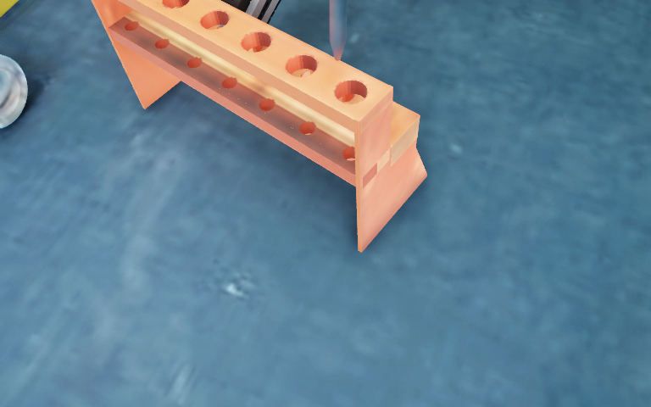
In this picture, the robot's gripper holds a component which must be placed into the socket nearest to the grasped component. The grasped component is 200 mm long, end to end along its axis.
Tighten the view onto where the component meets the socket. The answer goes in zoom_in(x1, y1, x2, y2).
zoom_in(270, 10, 410, 150)
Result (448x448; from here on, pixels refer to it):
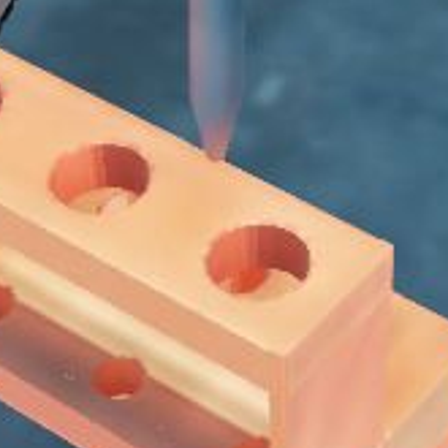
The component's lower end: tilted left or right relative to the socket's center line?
left
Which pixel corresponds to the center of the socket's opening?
(258, 259)
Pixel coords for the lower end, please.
(215, 156)
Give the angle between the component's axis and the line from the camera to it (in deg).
47°
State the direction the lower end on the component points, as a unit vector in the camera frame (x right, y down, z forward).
[0.01, 0.54, 0.84]
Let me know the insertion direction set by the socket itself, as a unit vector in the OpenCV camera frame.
[0.06, 0.56, 0.83]
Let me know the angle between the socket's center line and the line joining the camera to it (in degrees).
45°
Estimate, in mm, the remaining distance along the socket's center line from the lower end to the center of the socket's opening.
16.5 mm
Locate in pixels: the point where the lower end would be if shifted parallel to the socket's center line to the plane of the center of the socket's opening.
(221, 261)
